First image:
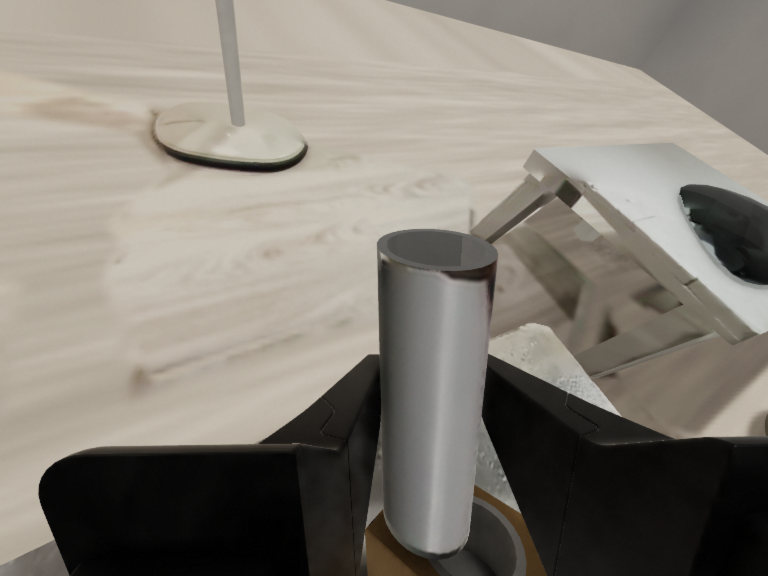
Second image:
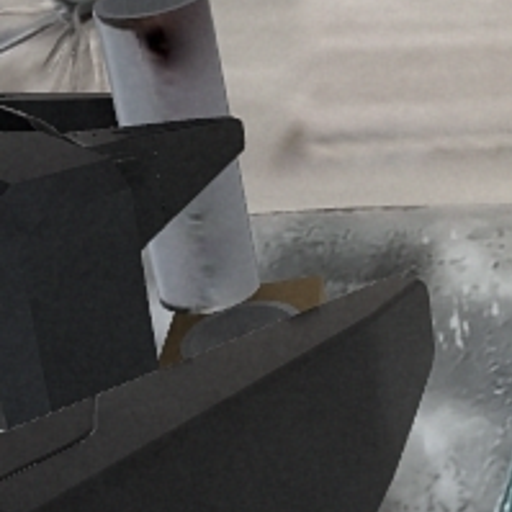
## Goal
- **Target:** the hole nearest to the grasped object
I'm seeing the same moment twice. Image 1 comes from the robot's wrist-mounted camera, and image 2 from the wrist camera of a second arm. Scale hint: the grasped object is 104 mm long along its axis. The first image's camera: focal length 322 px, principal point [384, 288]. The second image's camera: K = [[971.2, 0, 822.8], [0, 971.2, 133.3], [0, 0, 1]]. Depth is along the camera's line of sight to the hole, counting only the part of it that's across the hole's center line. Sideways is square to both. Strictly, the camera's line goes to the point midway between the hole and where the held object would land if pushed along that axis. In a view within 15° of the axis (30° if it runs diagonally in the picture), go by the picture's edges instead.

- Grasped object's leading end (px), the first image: [424, 515]
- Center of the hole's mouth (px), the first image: [468, 538]
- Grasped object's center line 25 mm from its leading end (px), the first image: [426, 464]
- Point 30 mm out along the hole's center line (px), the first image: [474, 478]
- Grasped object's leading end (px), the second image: [210, 290]
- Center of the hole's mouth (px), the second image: [242, 332]
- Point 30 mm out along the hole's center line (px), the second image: [227, 253]
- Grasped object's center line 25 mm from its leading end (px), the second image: [197, 224]
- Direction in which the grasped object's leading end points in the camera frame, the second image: [-0.07, 0.92, 0.38]
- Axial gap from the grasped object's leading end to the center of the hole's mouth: 10 mm
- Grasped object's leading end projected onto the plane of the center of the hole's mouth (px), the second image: [215, 315]
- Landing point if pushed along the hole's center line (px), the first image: [424, 533]
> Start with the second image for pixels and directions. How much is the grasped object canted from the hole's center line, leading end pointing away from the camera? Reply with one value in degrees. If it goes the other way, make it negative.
+1
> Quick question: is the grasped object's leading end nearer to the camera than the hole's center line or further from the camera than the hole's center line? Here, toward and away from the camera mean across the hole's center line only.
Further
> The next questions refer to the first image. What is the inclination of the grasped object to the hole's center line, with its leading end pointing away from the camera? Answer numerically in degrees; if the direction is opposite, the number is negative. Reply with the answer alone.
0
